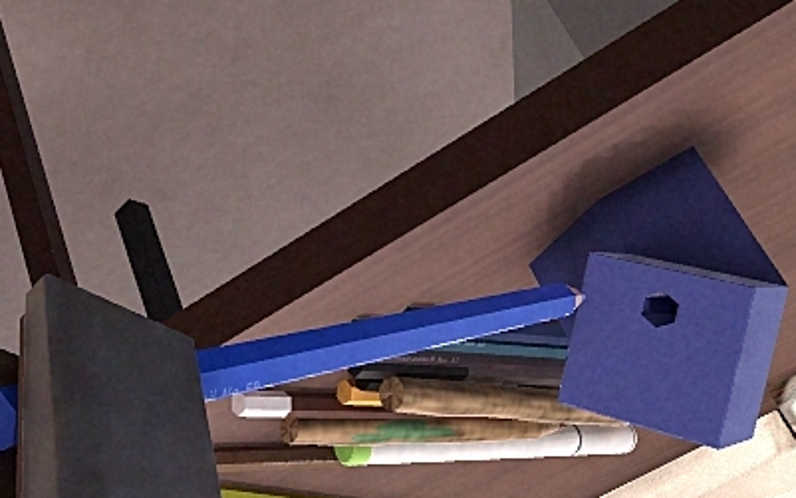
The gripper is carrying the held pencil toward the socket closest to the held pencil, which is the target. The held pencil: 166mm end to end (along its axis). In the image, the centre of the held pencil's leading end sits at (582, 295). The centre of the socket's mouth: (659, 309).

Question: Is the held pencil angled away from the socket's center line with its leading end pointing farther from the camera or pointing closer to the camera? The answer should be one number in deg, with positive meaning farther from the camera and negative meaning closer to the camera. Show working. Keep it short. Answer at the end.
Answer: If it were straight, the held pencil would be seen about 22° from end-on
It's seen about 22° from end-on
Its rear end leans 22 - 22 = 0°
Answer: 0
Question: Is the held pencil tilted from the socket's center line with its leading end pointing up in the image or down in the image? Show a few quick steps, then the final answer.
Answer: Leading end at (582, 295)
50 mm back along its center line: (474, 318)
If it were straight, that would be at (474, 297)
The difference has a component of 20.8 px down in the image
At about 5.57 px/mm, that's 20.8 / 5.57 = 3.7 mm
Its rear end leans asin(3.7 / 50) = 4° that way, so its leading end points up in the image
Answer: Up
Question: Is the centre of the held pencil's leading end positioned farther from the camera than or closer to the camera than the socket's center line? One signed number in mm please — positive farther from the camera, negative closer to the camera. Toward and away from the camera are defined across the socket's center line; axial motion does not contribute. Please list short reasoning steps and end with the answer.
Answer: Leading end at (582, 295), socket at (659, 309)
Gap along the axis ≈ 31.4 mm
Pushed straight in, it lands at (636, 294)
Its miss has a component of 22.8 px farther from the camera
Scale that way ≈ 4.48 px/mm
Offset = 22.8 / 4.48 = 5.1 mm
Answer: 5.1
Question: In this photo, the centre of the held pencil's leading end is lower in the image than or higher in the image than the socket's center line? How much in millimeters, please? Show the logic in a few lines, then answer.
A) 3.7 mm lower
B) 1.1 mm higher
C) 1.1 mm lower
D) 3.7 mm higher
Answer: Leading end at (582, 295), socket at (659, 309)
Gap along the axis ≈ 31.4 mm
Pushed straight in, it lands at (636, 294)
Its miss has a component of 16.1 px up in the image
Scale that way ≈ 4.41 px/mm
Offset = 16.1 / 4.41 = 3.7 mm
Answer: D
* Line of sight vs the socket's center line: 19°
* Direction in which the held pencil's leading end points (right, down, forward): [0.65, -0.07, 0.76]
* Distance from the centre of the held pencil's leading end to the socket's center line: 6.3 mm
